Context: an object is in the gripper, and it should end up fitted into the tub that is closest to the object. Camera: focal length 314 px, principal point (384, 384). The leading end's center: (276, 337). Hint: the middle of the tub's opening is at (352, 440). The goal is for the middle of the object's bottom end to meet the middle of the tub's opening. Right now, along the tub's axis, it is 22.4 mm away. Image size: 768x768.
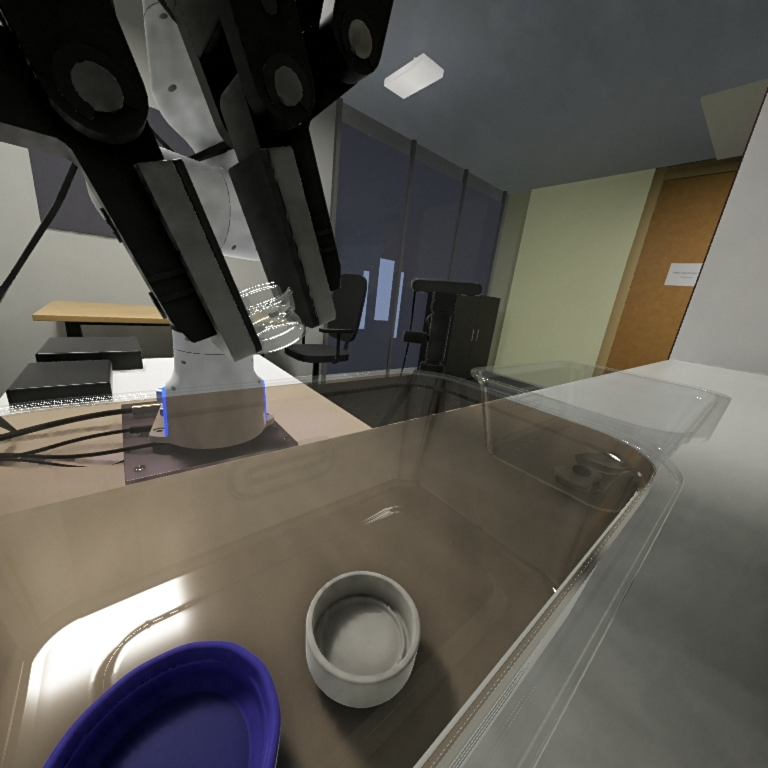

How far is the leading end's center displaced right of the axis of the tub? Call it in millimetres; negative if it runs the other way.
-20.6
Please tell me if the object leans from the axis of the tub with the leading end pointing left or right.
Right
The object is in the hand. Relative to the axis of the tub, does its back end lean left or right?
Left
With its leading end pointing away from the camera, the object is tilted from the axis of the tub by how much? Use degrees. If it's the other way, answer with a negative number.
17
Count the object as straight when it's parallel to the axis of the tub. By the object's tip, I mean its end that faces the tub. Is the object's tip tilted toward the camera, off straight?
No.
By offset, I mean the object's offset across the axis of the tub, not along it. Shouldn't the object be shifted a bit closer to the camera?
Yes
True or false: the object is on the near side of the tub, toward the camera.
False
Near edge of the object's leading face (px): (275, 353)
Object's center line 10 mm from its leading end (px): (260, 302)
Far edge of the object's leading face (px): (277, 324)
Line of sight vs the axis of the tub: 63 degrees
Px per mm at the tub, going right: 3.9
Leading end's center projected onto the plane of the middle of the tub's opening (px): (275, 415)
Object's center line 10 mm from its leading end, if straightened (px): (277, 299)
